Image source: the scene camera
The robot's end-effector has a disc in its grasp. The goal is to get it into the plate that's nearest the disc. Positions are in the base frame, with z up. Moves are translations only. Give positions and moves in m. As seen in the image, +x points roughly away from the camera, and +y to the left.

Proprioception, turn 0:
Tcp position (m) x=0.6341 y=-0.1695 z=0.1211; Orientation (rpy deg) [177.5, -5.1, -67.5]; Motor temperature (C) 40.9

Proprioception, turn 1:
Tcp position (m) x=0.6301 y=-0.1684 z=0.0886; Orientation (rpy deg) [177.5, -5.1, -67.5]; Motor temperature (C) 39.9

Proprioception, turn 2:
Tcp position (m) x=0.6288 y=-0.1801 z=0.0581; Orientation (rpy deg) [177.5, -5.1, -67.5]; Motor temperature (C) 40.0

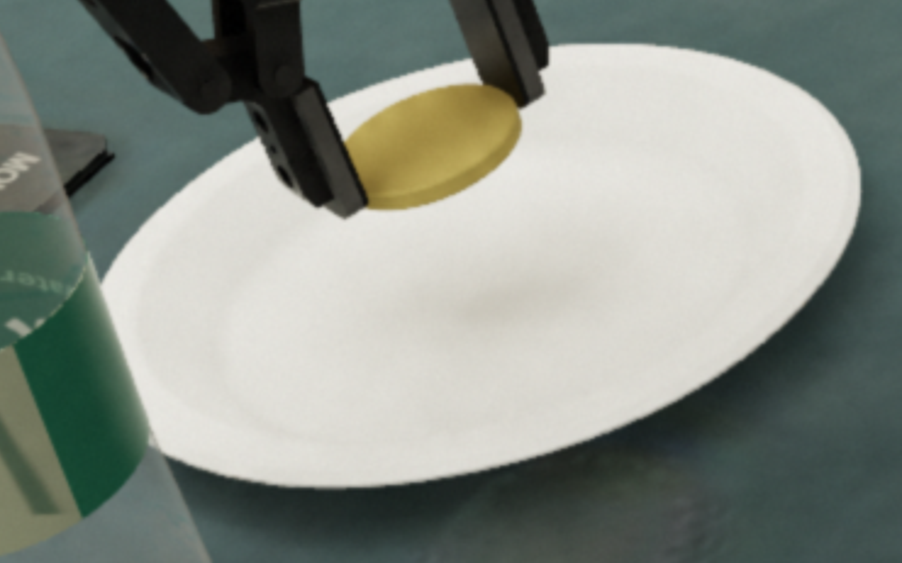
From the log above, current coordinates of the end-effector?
x=0.6288 y=-0.1801 z=0.0581
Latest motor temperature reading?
40.0 C
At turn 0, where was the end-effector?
x=0.6341 y=-0.1695 z=0.1211
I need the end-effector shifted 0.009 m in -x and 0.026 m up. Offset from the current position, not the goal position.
x=-0.0090 y=0.0000 z=0.0260
